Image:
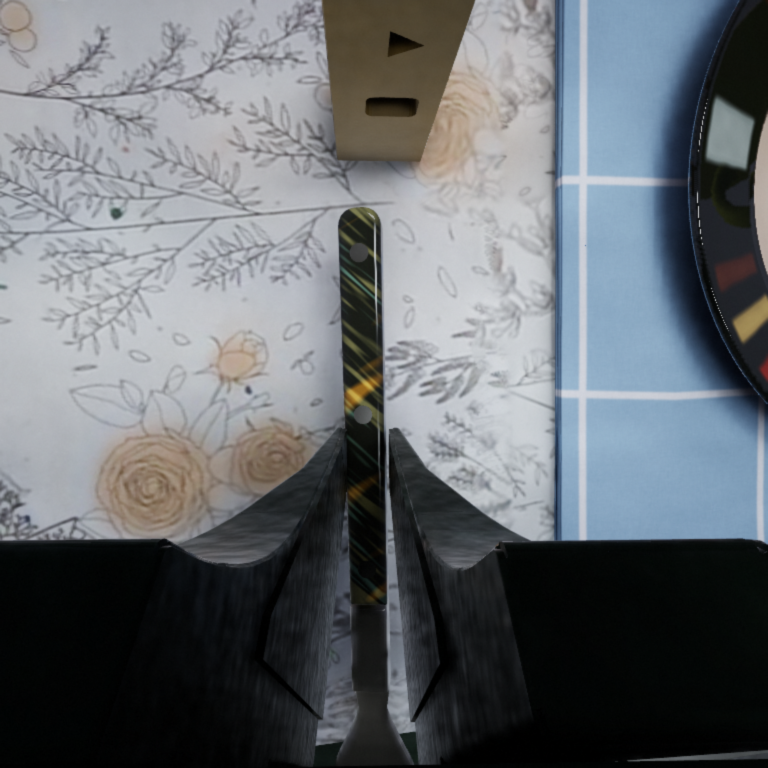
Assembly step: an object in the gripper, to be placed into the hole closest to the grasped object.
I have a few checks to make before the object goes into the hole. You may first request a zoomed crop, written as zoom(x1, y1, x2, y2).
zoom(120, 50, 540, 470)
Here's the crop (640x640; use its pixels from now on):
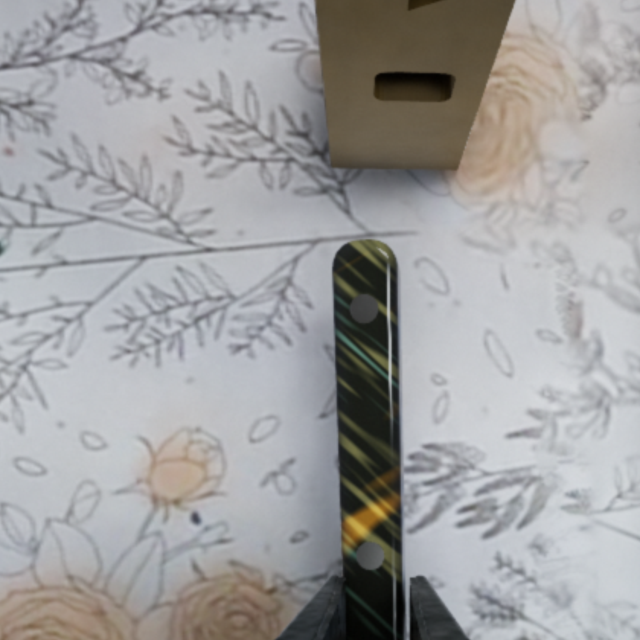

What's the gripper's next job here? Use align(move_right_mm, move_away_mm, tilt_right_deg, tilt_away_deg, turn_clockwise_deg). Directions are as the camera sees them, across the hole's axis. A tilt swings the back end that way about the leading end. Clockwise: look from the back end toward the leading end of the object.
align(9.2, -0.2, -1, 0, 10)

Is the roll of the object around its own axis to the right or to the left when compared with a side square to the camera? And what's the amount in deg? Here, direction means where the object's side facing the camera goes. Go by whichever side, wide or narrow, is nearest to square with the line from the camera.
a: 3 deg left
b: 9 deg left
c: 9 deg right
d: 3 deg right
b
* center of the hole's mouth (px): [413, 87]
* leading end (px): [366, 243]
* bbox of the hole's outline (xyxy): [373, 71, 457, 102]
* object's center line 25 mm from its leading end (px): [369, 376]
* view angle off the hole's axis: 65 deg
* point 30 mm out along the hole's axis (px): [414, 251]
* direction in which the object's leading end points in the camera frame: [-0.02, -1.00, -0.07]
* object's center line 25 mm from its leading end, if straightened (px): [367, 376]
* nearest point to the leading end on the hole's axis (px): [414, 242]
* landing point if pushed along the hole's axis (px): [364, 88]
